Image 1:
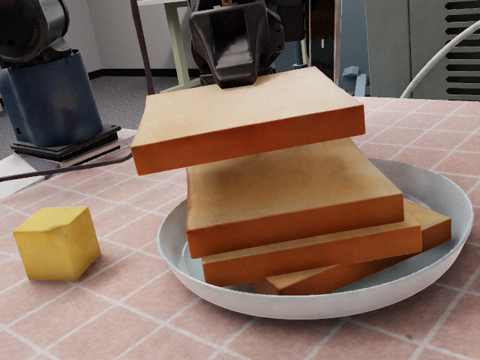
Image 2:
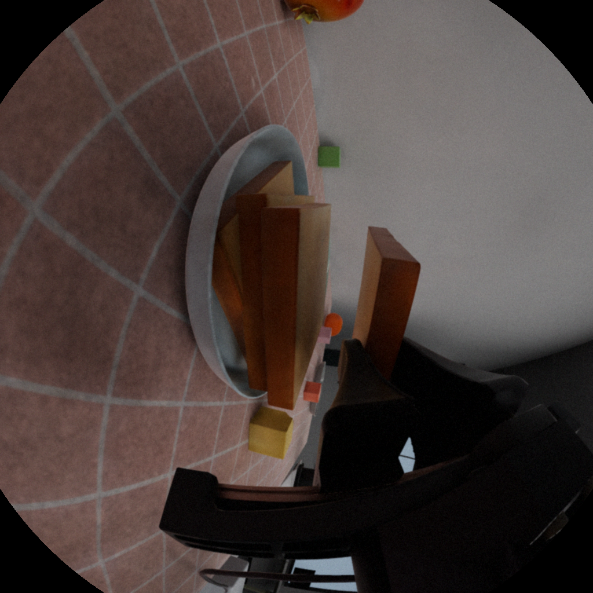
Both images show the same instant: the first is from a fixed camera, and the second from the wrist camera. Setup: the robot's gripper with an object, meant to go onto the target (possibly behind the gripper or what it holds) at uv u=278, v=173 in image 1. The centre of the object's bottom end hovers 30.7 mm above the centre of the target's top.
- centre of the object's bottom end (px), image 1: (242, 125)
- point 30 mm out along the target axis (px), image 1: (272, 124)
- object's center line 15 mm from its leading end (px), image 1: (238, 99)
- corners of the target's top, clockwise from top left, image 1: (184, 159), (345, 132), (407, 193), (185, 231)
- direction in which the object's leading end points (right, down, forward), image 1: [0.16, 0.92, 0.36]
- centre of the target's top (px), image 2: (316, 289)
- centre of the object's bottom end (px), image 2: (359, 321)
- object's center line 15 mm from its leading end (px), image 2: (382, 324)
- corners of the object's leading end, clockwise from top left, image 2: (368, 225), (382, 257), (339, 443), (350, 344)
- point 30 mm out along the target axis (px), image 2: (362, 295)
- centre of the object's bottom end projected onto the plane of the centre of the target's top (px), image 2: (313, 315)
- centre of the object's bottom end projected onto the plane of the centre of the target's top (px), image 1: (250, 174)
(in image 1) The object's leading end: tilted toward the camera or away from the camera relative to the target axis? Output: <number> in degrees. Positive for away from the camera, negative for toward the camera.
+0.4
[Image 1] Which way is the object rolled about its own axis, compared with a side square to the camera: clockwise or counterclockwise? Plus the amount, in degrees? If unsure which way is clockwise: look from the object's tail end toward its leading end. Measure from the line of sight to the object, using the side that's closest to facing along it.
counterclockwise, 2.6°
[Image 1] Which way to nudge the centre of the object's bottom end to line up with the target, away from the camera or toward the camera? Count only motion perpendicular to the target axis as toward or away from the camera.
toward
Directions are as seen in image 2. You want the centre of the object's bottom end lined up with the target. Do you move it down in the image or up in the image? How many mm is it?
up, 17.3 mm
